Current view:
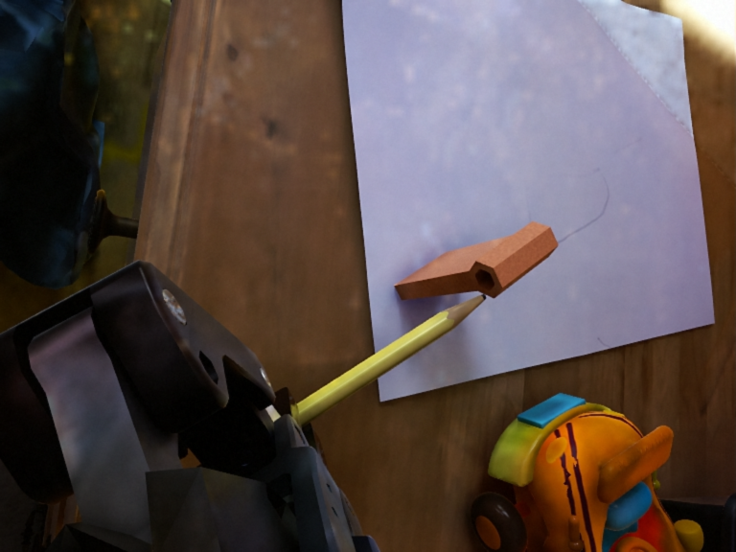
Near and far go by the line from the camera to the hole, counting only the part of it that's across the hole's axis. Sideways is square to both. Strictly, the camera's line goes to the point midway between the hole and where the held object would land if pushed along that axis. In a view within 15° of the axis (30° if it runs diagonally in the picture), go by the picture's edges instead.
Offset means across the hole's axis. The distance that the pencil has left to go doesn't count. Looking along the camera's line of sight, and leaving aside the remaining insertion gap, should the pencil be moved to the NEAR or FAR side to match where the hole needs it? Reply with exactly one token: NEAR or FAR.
NEAR

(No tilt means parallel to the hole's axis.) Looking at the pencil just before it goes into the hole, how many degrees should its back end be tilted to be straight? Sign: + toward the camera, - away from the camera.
+17.6°

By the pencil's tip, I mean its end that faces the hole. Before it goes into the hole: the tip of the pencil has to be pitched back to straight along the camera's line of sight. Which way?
Away from the lens

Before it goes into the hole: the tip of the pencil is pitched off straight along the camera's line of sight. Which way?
Toward the lens

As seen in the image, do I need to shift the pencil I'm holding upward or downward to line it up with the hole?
upward

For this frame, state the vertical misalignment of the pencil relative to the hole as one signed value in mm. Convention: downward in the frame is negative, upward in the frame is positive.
-5 mm
